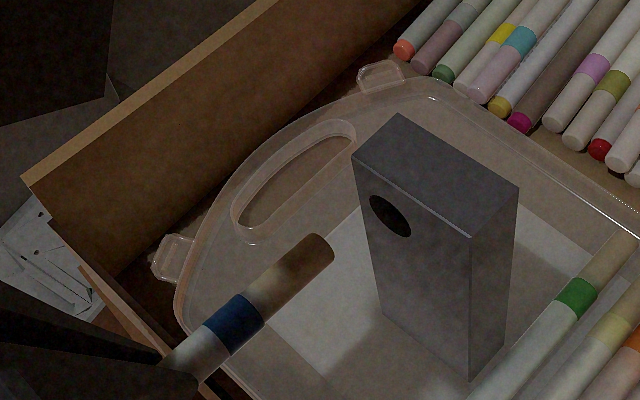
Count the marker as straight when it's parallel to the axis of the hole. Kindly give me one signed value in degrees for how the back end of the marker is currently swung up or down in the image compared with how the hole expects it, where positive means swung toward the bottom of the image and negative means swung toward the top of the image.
-2°

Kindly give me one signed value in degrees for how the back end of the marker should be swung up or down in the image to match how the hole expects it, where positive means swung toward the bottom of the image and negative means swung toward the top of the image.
+2°

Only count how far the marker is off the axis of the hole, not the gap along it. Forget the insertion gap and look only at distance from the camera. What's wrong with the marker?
Too far from the camera.

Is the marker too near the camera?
No

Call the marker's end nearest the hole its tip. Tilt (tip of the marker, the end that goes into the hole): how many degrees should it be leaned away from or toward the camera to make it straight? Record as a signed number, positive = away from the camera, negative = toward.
-5°

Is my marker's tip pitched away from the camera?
Yes.

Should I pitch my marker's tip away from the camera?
No.

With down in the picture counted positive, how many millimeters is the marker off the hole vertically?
-6.8 mm

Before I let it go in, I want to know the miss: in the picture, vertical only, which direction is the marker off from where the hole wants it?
Up

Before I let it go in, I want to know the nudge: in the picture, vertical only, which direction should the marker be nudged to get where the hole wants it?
Down
